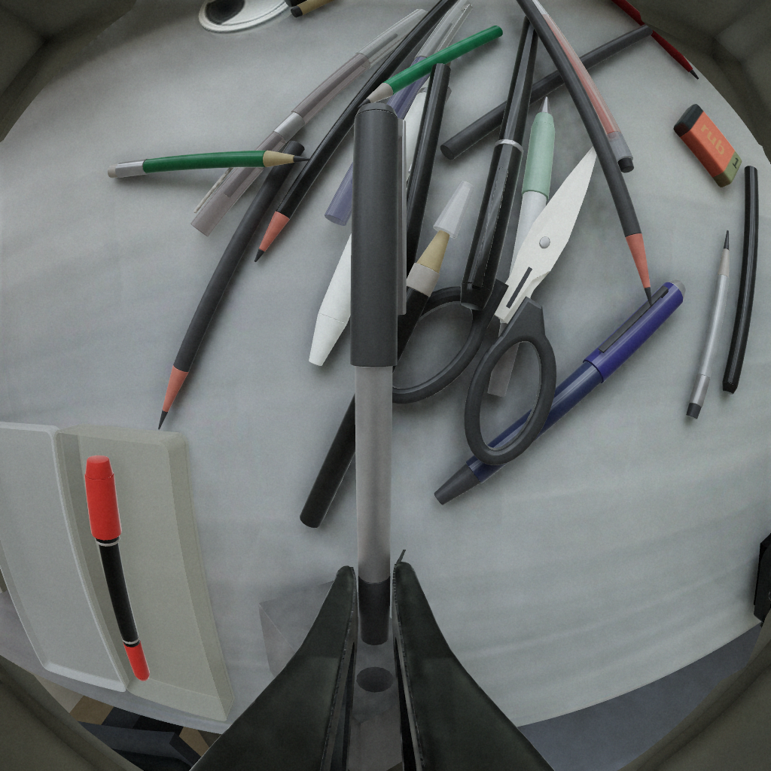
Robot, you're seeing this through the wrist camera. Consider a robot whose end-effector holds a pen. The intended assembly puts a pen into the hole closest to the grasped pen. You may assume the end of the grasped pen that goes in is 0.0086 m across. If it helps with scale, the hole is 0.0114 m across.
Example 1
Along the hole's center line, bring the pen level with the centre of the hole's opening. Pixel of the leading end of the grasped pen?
(374, 670)

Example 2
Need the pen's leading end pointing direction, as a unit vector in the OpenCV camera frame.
[-0.01, 0.99, 0.15]

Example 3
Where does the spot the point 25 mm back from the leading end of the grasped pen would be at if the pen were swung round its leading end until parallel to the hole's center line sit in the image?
(375, 567)

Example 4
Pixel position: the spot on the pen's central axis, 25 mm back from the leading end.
(374, 569)

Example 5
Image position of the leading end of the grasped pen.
(374, 635)

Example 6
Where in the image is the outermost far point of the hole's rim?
(375, 666)

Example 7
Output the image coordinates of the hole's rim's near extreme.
(374, 692)

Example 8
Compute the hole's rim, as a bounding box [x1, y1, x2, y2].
[356, 667, 393, 692]

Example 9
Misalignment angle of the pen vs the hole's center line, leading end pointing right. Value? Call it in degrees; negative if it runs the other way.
1

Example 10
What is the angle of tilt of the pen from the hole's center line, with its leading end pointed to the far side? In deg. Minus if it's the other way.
3

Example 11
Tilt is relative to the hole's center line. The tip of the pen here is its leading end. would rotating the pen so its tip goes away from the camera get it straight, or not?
no

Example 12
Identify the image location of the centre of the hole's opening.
(375, 679)

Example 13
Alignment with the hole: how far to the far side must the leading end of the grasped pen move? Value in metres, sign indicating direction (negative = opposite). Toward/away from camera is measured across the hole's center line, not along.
-0.004

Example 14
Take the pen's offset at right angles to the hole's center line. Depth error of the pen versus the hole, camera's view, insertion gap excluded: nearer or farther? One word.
farther

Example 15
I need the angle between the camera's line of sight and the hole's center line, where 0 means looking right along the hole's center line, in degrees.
42

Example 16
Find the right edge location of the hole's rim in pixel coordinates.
(393, 679)

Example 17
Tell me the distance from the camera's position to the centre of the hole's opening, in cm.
12.9 cm

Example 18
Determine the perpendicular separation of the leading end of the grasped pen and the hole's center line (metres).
0.004
